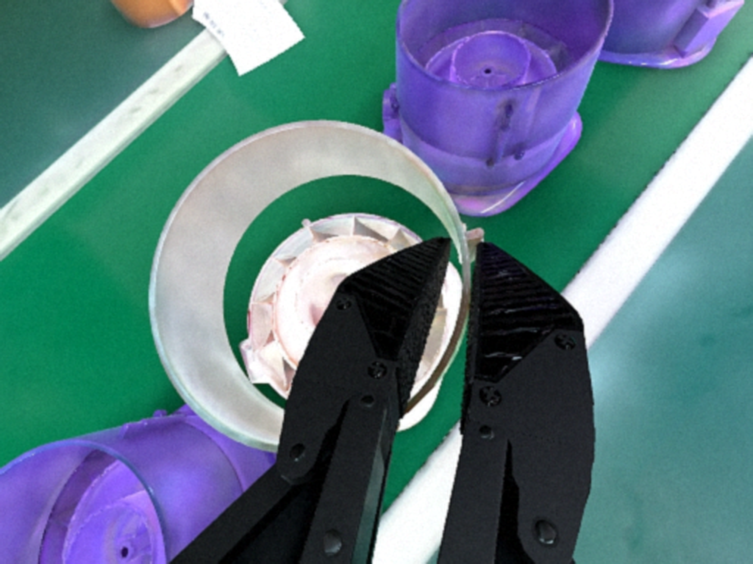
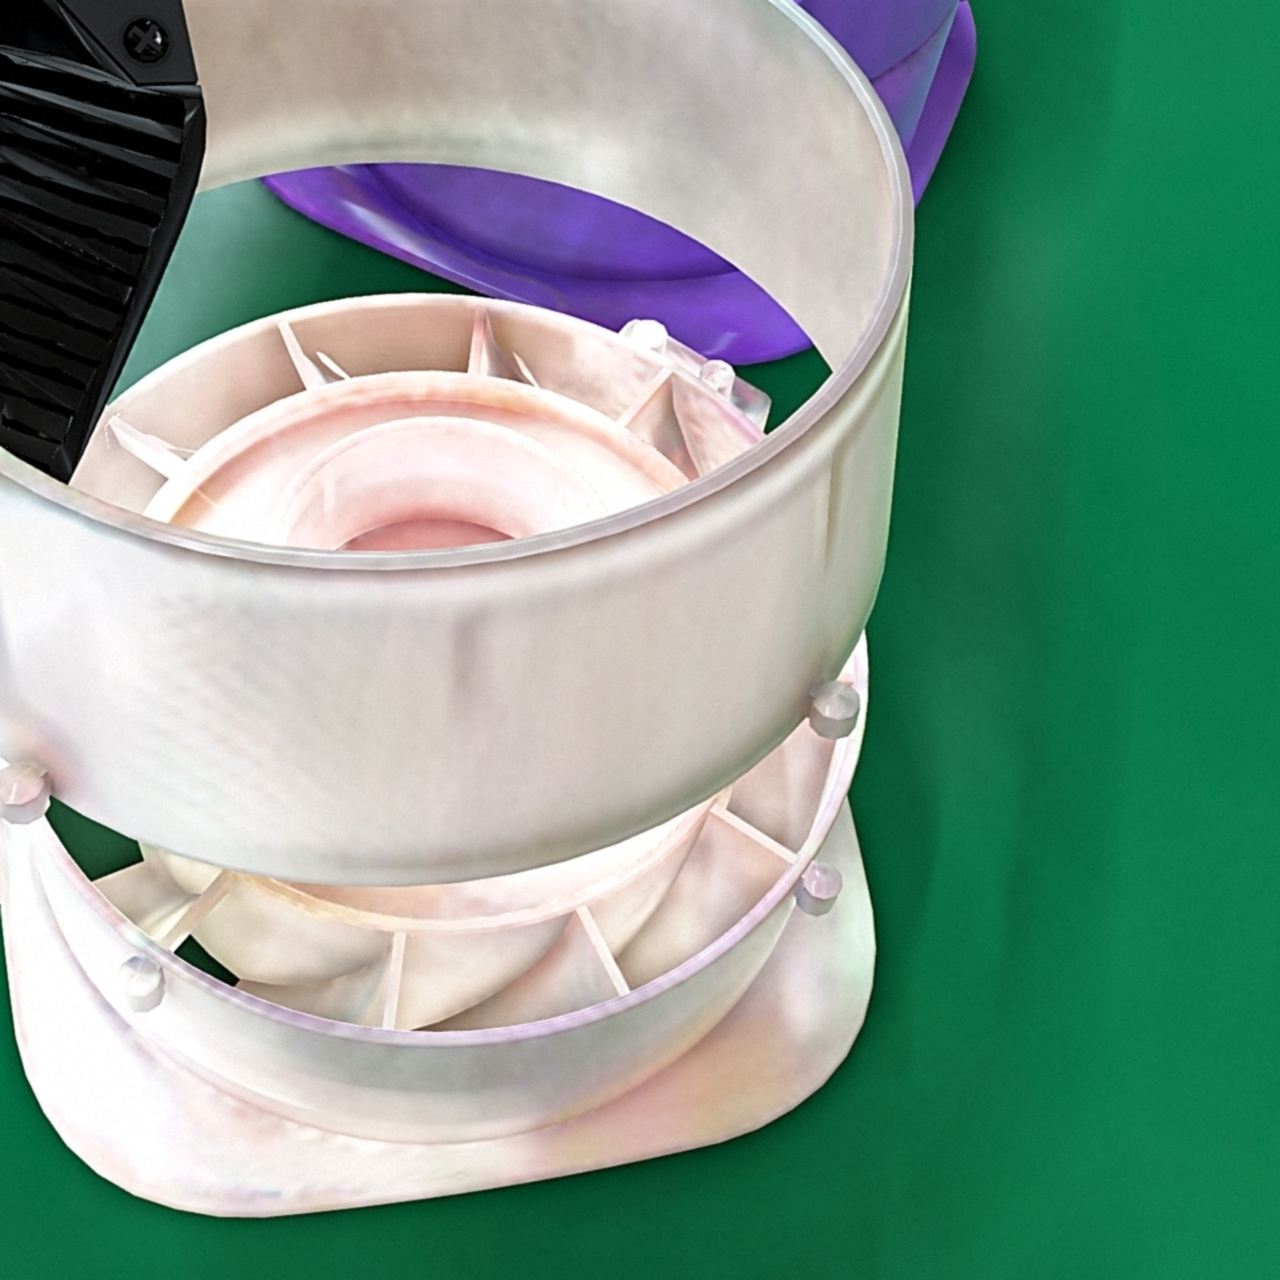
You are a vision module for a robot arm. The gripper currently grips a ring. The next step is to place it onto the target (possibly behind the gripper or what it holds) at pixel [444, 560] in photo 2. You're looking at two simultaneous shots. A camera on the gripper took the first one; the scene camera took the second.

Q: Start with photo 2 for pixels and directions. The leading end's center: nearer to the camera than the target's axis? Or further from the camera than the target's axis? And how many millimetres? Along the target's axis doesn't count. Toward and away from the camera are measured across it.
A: nearer, 0.7 mm

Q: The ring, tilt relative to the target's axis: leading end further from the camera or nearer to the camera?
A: nearer

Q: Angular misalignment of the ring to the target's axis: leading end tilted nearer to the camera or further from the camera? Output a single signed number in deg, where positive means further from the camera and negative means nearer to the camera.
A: -7

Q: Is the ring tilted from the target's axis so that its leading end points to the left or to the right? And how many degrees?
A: right, 3°

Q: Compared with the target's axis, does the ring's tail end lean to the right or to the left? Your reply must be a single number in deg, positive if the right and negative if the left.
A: -3
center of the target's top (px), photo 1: (336, 298)
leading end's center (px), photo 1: (336, 292)
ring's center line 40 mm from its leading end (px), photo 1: (305, 278)
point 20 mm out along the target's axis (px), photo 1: (325, 288)
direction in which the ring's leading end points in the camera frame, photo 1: [0.18, 0.16, 0.97]
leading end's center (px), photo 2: (398, 469)
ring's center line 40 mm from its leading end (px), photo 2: (391, 229)
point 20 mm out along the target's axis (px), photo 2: (450, 476)
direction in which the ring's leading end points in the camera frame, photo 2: [-0.07, 0.62, 0.78]
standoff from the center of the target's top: 21.8 mm
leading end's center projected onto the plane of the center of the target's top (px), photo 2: (395, 561)
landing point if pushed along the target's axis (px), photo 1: (347, 302)

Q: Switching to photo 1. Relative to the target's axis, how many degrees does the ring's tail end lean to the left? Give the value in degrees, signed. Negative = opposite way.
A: +1
